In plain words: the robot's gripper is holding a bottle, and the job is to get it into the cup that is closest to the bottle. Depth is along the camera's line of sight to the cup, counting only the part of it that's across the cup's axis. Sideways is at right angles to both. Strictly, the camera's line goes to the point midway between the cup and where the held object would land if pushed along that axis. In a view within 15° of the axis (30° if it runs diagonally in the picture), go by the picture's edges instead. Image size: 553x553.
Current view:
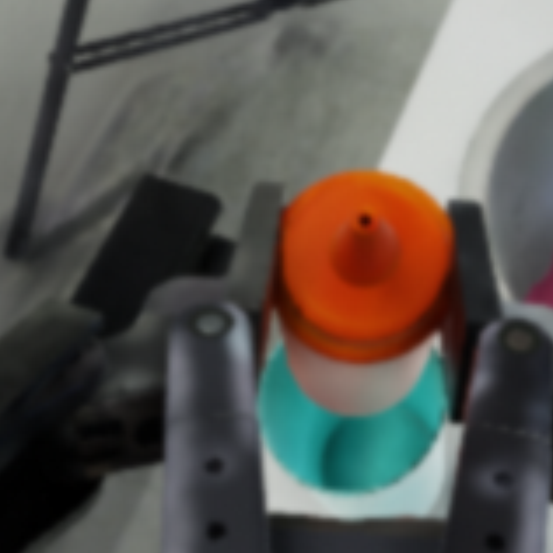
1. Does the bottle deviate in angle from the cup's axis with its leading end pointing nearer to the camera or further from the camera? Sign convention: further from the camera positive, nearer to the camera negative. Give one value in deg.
14
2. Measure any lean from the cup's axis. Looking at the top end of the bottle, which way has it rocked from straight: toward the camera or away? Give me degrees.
Toward the camera, 14°
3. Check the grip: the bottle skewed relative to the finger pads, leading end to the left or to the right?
Right
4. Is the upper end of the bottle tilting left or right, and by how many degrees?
Right, 4 degrees
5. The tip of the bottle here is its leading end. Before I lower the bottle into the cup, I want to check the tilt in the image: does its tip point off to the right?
No
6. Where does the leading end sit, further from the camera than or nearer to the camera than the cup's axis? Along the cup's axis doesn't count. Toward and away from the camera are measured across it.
Further
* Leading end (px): (357, 343)
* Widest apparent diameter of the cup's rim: 190 px
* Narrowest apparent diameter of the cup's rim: 176 px
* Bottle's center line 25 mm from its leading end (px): (358, 324)
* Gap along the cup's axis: 7 mm
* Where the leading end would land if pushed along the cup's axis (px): (360, 352)
